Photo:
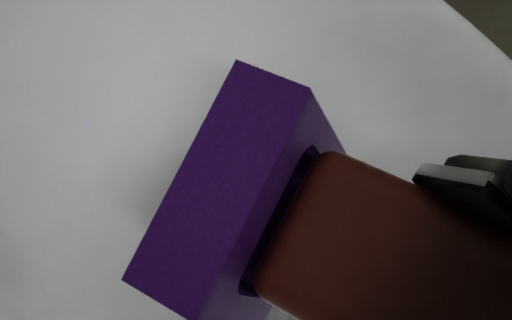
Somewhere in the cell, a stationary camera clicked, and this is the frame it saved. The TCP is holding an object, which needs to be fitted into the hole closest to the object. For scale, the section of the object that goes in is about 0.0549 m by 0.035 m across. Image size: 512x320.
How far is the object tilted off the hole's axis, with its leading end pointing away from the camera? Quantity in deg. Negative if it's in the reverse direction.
+1

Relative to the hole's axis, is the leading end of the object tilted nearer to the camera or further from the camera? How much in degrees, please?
further, 1°

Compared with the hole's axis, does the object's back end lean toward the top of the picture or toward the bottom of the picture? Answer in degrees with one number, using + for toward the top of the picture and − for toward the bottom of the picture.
-1

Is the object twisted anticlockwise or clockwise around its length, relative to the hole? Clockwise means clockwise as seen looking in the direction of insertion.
clockwise
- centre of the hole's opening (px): (285, 224)
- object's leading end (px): (291, 221)
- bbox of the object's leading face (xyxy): [246, 149, 330, 288]
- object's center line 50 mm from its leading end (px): (427, 290)
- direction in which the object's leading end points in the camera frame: [-0.83, -0.39, 0.40]
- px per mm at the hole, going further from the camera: 0.8
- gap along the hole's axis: 2.2 mm
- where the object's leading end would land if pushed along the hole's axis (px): (285, 219)
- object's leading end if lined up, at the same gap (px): (290, 226)
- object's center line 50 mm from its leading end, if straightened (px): (428, 288)
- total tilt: 2°
